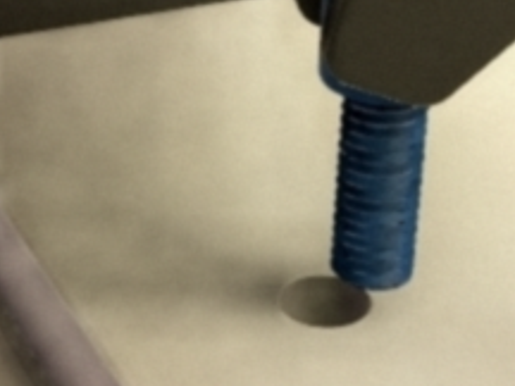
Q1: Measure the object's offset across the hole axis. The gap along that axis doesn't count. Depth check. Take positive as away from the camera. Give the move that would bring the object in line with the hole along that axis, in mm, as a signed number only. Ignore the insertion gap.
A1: +1.3

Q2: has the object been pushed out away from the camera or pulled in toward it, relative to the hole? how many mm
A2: pulled in toward the camera, 1.3 mm

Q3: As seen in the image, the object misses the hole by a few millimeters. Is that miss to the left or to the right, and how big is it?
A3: To the right, 4.4 mm
